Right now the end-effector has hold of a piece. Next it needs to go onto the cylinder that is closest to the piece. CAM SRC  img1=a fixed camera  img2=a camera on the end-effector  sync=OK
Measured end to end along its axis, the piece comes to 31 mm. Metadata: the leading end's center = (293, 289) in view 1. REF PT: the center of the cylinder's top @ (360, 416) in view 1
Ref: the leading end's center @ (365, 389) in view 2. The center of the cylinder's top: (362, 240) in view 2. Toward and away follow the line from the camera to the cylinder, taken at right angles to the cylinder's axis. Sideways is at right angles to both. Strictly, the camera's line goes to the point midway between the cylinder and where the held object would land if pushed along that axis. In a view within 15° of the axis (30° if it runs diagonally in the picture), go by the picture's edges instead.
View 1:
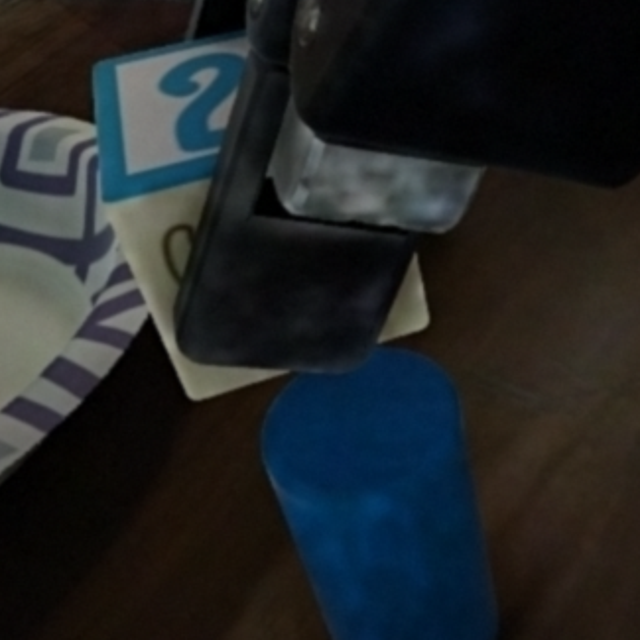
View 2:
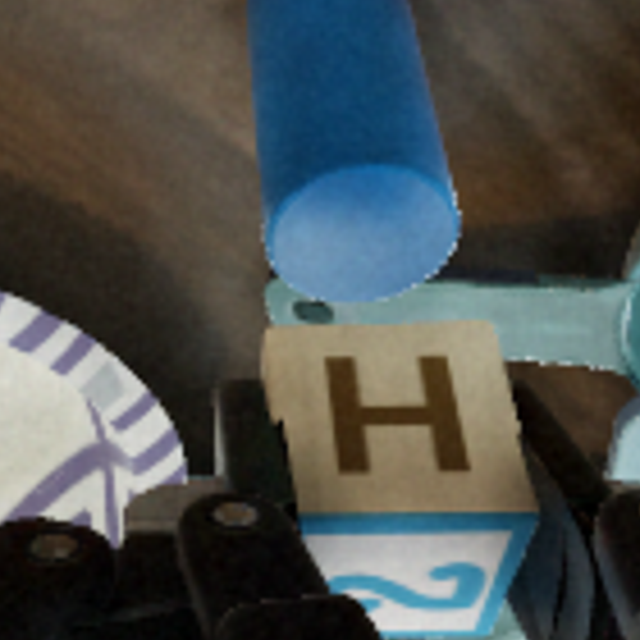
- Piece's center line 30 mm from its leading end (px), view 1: (231, 98)
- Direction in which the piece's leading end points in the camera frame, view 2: [-0.01, -0.78, 0.63]
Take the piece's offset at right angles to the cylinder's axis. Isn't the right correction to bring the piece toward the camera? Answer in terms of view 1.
Yes
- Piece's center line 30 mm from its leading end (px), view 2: (393, 578)
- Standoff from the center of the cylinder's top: 26 mm
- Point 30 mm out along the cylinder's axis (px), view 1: (317, 265)
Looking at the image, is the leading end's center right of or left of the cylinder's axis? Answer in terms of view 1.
Left
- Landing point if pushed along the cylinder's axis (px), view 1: (332, 415)
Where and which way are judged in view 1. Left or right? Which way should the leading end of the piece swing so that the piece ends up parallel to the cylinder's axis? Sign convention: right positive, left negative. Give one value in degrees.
-1
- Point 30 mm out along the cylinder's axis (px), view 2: (386, 396)
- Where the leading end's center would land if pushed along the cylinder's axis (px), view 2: (346, 258)
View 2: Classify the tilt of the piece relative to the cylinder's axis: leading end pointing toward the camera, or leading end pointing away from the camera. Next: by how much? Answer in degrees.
Toward, 1°
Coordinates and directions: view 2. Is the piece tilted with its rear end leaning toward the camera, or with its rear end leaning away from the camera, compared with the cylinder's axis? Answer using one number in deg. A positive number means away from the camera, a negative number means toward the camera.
1
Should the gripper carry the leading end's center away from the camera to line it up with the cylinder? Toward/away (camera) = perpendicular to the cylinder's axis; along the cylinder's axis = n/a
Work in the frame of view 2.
No
